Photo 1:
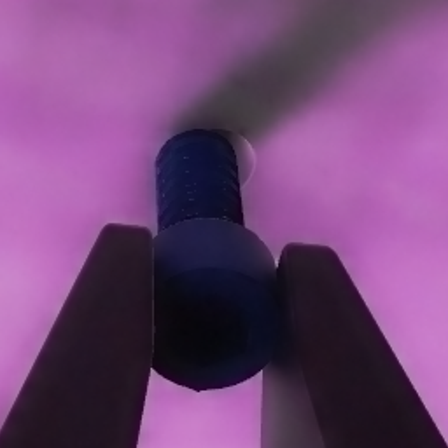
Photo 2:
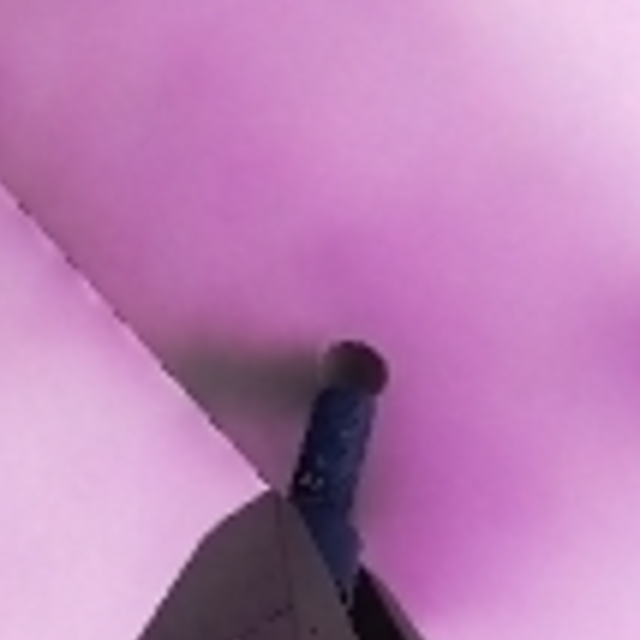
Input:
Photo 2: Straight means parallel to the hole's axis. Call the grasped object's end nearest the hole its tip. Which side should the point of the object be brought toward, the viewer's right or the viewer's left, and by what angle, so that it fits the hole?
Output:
The viewer's right, 5°
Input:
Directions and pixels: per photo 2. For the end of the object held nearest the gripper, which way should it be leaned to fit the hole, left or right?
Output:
left
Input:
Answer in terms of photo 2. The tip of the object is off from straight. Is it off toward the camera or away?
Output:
toward
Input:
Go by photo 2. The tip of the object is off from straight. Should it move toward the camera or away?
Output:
away
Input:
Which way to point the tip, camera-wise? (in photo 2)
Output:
Away from the camera.
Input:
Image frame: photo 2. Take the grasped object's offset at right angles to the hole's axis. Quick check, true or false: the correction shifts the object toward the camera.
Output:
True
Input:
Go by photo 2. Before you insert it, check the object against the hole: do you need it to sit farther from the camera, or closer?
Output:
Closer
